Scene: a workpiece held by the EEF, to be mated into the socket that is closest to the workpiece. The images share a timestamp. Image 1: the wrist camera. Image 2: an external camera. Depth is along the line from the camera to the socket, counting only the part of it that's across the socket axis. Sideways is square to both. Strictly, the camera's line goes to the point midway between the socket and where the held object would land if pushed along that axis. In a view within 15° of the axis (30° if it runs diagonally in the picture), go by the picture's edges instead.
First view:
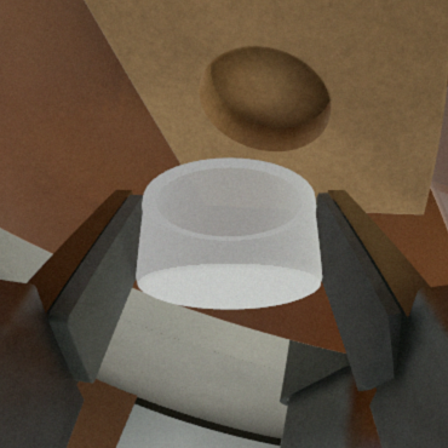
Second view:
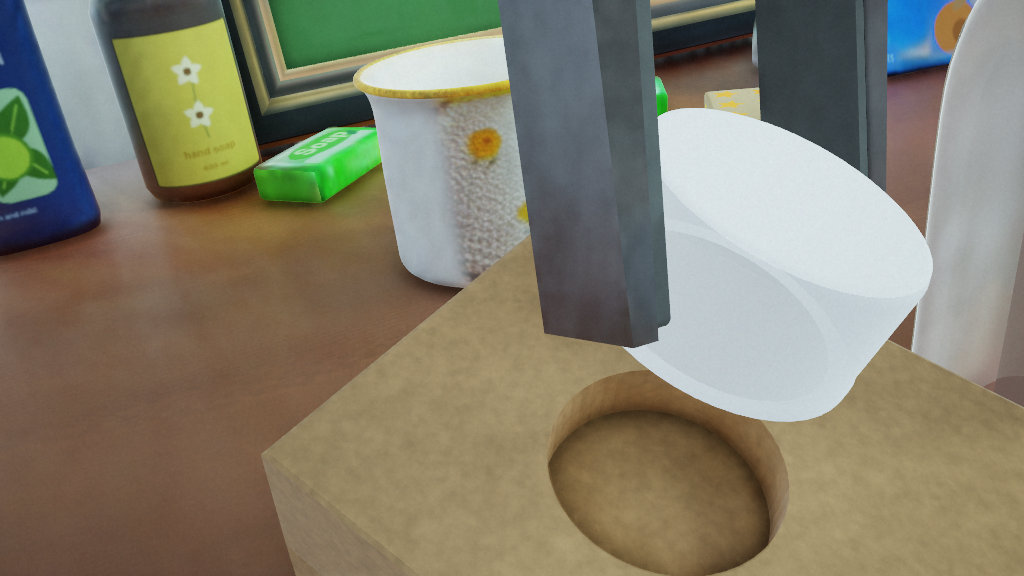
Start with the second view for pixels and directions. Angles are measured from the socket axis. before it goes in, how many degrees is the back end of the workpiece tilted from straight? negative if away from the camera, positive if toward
-11°
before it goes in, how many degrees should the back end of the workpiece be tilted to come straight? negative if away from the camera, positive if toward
+11°
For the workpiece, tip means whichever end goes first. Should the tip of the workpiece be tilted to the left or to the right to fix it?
The tip should be tilted to the right.
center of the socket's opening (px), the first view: [263, 105]
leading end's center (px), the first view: [229, 208]
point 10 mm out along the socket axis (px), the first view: [256, 127]
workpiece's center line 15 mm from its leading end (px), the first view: [229, 269]
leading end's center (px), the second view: [715, 307]
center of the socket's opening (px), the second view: [667, 462]
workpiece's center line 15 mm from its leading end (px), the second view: [769, 222]
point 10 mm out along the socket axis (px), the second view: [678, 427]
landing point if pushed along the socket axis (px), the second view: [666, 463]
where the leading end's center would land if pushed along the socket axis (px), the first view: [262, 105]
